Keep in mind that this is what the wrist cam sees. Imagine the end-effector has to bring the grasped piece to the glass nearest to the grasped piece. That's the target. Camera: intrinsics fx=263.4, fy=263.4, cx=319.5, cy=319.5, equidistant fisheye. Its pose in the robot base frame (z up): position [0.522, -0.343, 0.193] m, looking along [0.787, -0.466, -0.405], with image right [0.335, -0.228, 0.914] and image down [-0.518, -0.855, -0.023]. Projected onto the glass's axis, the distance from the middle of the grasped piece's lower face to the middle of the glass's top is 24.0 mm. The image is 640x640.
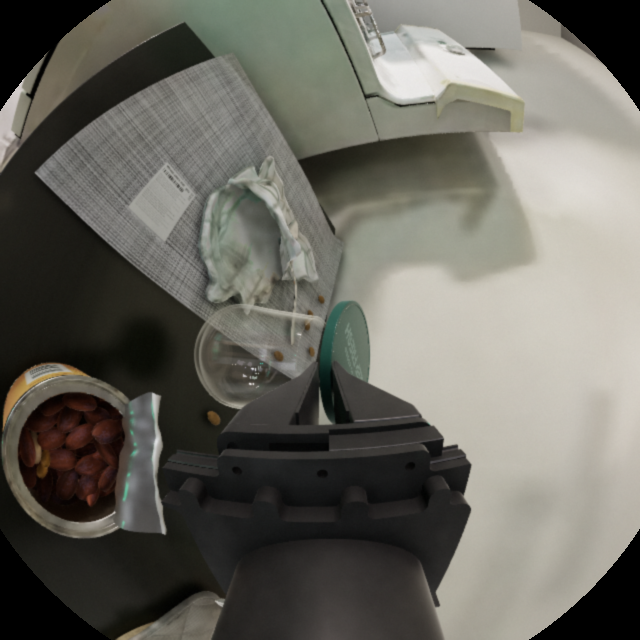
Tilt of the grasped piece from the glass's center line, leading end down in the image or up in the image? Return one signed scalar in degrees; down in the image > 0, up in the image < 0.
-1

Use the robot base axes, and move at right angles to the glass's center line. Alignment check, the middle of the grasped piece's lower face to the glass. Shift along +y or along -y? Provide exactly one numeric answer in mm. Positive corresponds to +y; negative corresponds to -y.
-3.9

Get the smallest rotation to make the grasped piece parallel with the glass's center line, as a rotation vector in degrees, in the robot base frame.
[0, 1, 0]

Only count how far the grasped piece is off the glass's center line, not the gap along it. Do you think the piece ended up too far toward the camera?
Yes

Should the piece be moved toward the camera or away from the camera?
away from the camera

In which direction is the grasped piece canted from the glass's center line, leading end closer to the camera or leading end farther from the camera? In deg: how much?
farther, 1 degree

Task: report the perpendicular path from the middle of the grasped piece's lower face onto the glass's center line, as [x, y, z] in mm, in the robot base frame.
[4.4, -3.9, 0.0]

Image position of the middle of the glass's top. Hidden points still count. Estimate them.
(317, 362)

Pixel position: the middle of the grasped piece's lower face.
(345, 363)

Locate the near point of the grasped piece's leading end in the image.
(319, 362)

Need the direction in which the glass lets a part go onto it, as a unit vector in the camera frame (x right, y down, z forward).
[-0.91, 0.02, 0.41]

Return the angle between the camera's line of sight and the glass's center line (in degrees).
66 degrees

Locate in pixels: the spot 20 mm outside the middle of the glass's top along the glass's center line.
(342, 363)

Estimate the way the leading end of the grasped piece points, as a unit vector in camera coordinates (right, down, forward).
[-0.91, 0.01, 0.42]

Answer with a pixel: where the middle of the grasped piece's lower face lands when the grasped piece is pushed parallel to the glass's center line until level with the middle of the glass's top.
(314, 362)

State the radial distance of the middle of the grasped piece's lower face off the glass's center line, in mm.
5.9 mm
